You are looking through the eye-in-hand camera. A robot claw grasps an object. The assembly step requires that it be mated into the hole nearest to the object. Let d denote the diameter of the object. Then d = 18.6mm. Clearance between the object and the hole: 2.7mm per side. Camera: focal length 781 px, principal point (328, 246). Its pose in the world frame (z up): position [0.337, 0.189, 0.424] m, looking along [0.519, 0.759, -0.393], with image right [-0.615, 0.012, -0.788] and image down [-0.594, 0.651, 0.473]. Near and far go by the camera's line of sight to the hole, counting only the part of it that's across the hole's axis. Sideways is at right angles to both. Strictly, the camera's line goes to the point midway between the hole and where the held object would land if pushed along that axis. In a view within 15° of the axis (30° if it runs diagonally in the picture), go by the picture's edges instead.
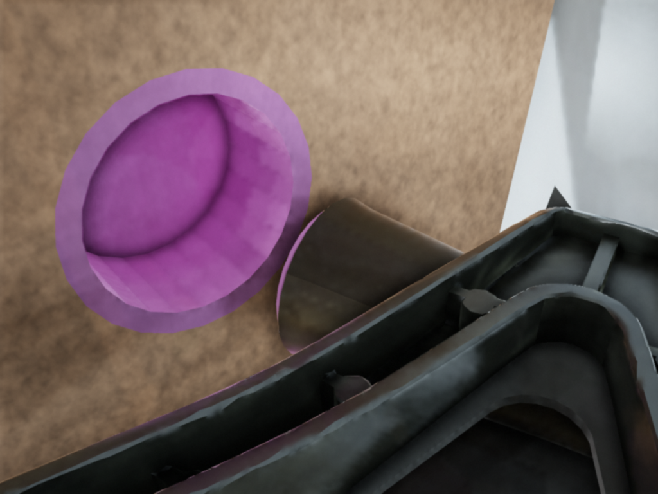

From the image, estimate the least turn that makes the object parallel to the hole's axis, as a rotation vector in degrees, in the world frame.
[-5, 19, 8]

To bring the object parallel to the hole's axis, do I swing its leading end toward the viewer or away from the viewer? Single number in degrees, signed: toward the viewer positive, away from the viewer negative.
-17

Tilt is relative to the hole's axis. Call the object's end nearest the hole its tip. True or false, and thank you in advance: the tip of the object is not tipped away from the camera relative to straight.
True

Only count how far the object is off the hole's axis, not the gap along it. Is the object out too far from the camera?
Yes

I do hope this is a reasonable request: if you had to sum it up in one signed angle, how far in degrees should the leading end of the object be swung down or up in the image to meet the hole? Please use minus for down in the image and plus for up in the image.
+13°

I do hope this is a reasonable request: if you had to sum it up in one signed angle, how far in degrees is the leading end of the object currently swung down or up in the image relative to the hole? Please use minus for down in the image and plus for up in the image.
-13°

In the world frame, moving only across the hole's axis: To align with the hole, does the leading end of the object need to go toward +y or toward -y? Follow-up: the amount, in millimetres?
11.7 mm -y

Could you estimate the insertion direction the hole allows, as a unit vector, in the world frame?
[0.96, 0.26, 0.00]
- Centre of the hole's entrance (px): (196, 208)
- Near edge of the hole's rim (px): (109, 144)
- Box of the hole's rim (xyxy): [81, 93, 293, 312]
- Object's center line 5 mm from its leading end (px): (349, 286)
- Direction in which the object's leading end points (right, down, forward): [-0.84, -0.32, 0.44]
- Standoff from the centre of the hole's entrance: 3.9 mm
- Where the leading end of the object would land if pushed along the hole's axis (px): (292, 256)
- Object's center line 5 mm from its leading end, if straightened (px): (338, 290)
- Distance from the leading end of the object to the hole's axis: 15.3 mm
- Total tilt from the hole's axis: 21°
